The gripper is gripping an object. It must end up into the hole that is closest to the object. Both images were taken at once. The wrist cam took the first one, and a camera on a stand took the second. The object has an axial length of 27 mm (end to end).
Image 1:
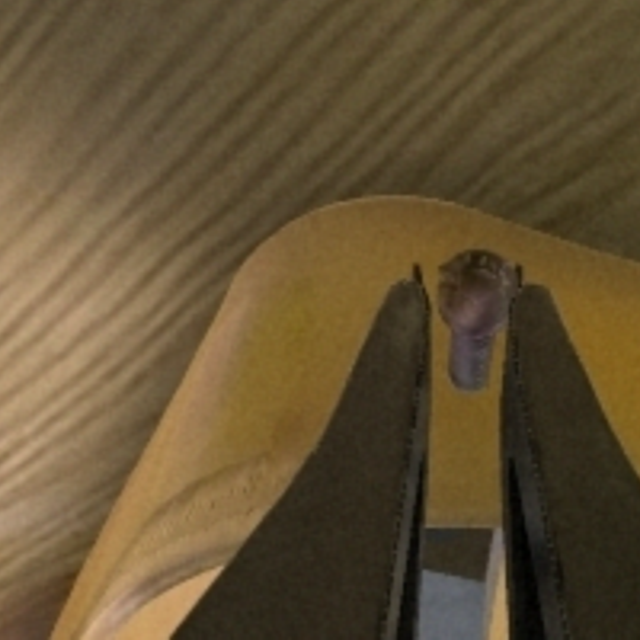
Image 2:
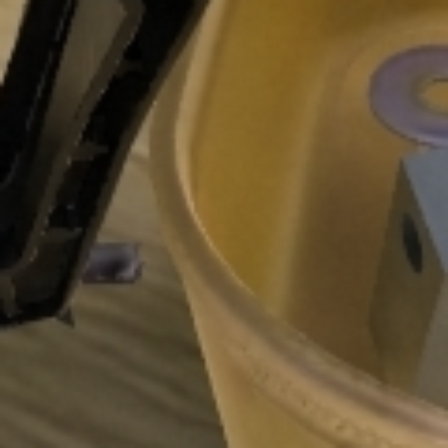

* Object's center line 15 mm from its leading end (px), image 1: [469, 325]
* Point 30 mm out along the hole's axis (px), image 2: [194, 286]
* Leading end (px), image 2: [142, 262]
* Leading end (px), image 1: [468, 377]
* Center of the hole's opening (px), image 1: [439, 514]
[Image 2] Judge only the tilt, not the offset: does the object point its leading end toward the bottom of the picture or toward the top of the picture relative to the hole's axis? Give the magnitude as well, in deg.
Down, 8°
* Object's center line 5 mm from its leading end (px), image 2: [104, 264]
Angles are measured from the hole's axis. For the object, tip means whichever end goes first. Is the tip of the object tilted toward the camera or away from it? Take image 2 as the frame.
away
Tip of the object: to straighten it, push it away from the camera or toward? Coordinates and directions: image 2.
Toward
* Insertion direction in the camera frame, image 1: [0.04, 0.79, 0.61]
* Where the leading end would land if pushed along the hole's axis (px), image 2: [402, 211]
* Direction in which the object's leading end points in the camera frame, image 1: [0.05, 0.64, 0.77]
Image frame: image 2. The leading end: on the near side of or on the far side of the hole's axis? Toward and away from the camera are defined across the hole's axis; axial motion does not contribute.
Far side
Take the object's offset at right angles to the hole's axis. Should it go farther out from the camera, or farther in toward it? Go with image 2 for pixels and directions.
Farther in toward the camera, 1.2 mm.
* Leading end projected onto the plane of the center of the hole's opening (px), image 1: [466, 527]
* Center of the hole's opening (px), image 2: [411, 242]
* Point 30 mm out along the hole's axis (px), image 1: [437, 393]
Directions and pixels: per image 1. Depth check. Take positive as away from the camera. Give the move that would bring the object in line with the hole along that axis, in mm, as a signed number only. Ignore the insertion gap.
+1.9
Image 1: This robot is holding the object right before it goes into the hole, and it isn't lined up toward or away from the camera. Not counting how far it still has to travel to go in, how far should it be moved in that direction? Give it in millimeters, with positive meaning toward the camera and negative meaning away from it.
-1.9 mm
